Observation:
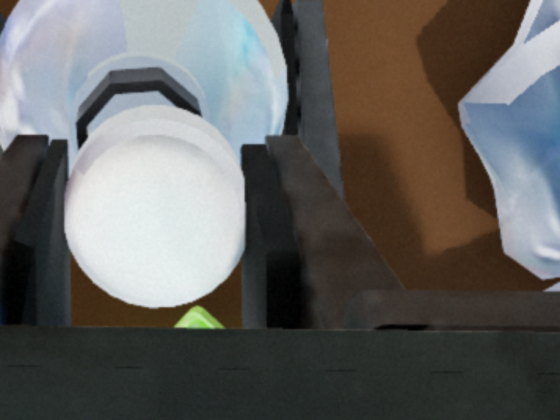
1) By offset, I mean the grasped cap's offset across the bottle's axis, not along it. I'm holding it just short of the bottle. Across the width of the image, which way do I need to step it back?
To the left.
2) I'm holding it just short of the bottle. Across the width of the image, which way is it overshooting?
To the right.
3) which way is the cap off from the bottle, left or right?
right
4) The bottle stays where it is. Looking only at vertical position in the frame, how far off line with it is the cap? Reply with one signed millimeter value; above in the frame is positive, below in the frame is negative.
-5.6 mm
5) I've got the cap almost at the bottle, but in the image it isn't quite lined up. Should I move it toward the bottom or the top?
top
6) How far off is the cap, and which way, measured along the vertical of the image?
5.6 mm toward the bottom
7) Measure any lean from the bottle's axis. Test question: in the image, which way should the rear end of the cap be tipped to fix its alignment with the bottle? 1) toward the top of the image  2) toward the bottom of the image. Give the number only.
2
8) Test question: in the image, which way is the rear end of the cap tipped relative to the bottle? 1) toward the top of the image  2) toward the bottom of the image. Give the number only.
1
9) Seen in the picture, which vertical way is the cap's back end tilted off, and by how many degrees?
Up, 3°
